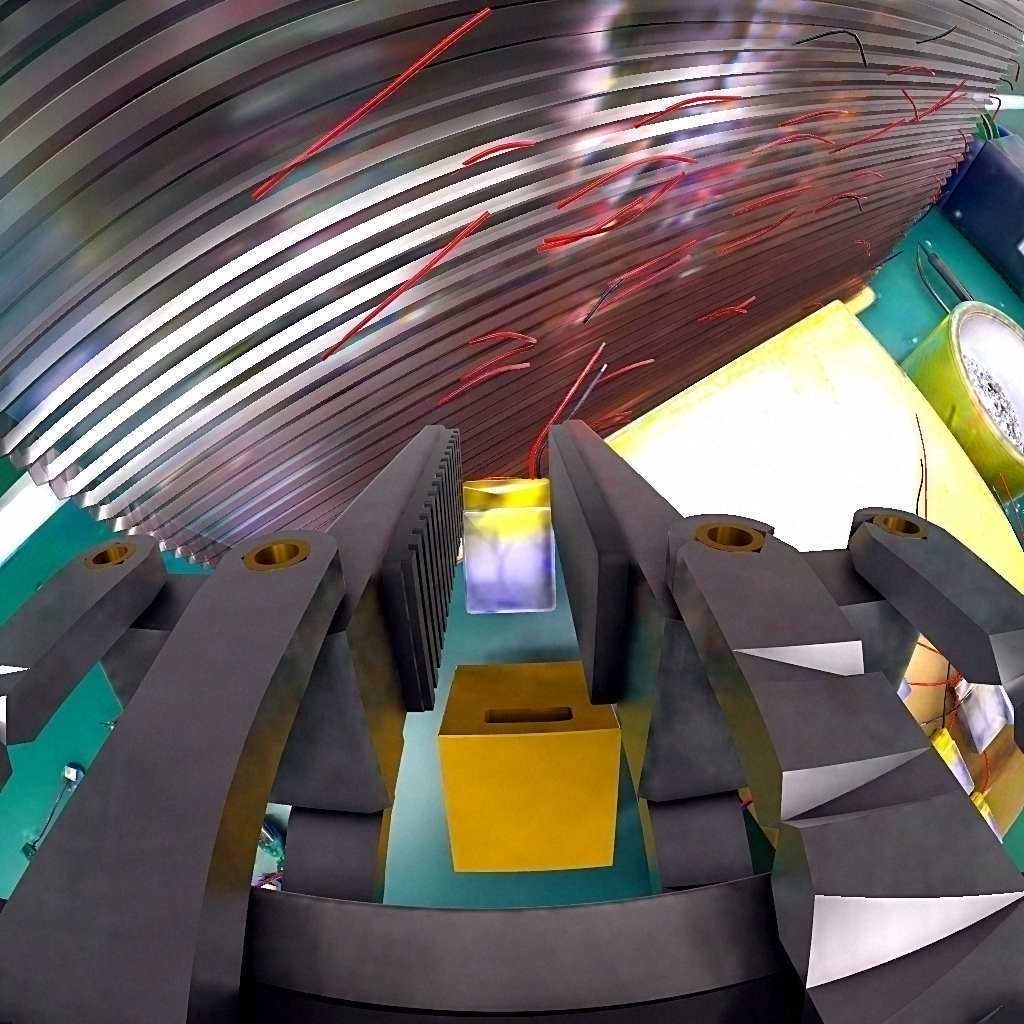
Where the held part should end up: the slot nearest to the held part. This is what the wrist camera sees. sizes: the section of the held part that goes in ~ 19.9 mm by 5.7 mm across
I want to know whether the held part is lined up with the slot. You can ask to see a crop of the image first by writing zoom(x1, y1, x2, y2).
zoom(230, 270, 750, 790)
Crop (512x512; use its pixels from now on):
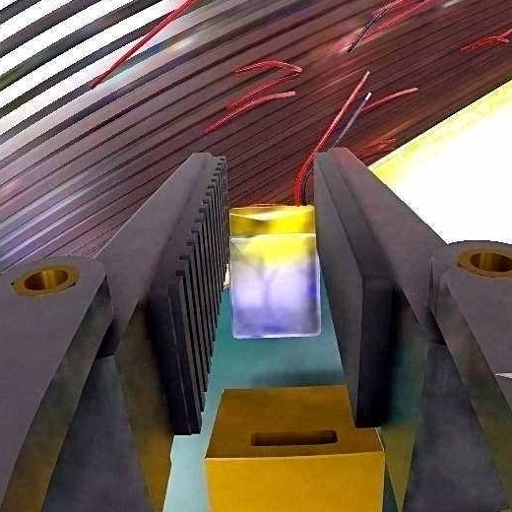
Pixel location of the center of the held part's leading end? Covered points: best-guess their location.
[276, 334]
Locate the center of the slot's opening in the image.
[293, 438]
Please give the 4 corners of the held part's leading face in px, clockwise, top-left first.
[234, 332], [319, 329], [321, 336], [232, 339]
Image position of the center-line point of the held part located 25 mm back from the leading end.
[272, 225]
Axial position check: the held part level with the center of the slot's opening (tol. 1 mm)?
No
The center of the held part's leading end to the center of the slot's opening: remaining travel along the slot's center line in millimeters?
28.1 mm
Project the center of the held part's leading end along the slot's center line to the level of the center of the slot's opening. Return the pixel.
[281, 442]
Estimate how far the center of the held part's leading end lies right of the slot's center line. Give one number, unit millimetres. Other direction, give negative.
-3.1
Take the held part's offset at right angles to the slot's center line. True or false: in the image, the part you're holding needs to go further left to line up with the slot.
False
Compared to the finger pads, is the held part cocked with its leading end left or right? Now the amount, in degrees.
0°
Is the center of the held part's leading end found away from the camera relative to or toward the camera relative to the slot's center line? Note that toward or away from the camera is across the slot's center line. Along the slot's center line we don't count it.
Toward
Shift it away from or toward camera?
Away
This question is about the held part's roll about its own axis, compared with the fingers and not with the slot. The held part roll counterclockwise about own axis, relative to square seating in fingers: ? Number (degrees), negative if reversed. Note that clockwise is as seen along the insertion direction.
-2
